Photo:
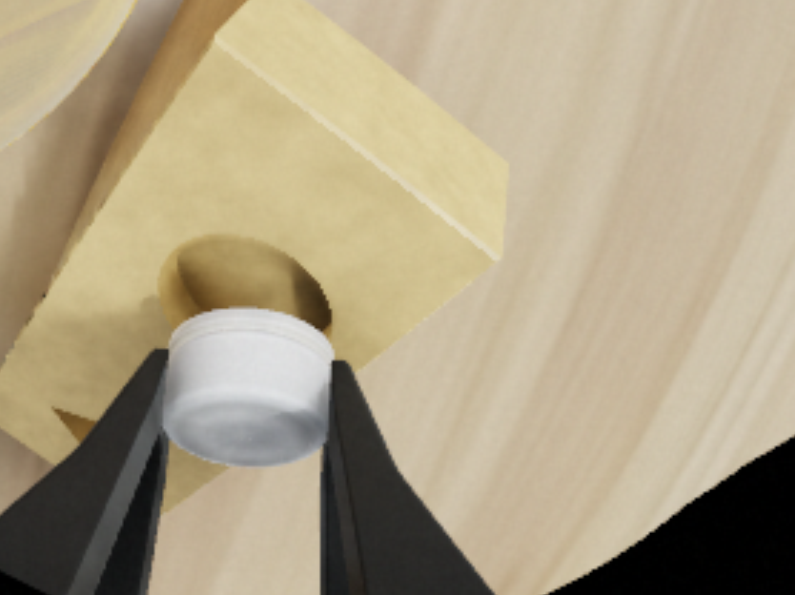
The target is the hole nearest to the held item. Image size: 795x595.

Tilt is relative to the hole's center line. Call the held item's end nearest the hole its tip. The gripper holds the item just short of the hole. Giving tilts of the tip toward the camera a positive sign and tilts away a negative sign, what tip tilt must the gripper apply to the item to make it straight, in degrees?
-8°

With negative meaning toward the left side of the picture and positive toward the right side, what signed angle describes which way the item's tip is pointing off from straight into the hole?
-16°

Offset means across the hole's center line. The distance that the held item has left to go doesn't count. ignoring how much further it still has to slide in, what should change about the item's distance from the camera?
make it closer

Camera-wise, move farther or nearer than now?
Nearer

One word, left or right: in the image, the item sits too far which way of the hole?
right
